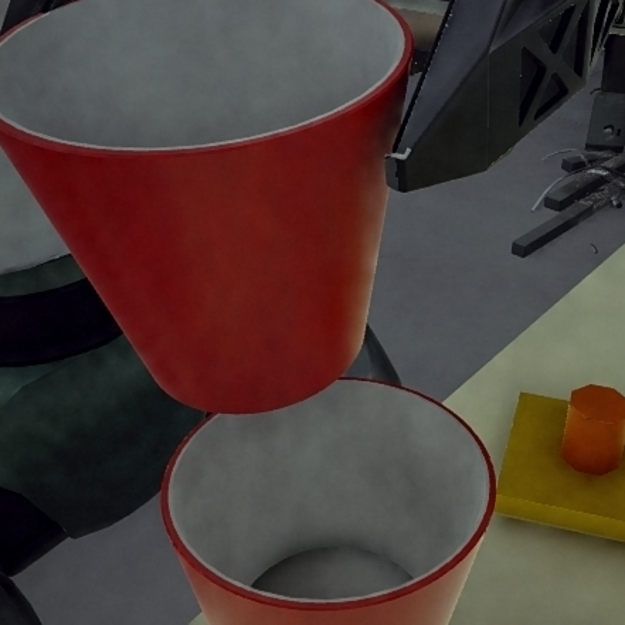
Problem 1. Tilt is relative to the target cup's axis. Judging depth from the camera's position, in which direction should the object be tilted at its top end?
Away from the camera's position

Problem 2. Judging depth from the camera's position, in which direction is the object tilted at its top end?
Toward the camera's position

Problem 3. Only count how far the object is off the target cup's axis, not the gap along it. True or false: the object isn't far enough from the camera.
False

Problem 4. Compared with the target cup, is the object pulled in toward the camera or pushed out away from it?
Pushed out

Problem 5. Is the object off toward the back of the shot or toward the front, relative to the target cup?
Toward the back

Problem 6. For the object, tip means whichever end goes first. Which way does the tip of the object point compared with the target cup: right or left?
Right

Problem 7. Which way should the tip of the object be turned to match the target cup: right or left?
Left

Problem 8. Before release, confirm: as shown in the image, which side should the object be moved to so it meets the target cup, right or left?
Right

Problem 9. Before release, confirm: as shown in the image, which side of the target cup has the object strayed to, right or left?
Left
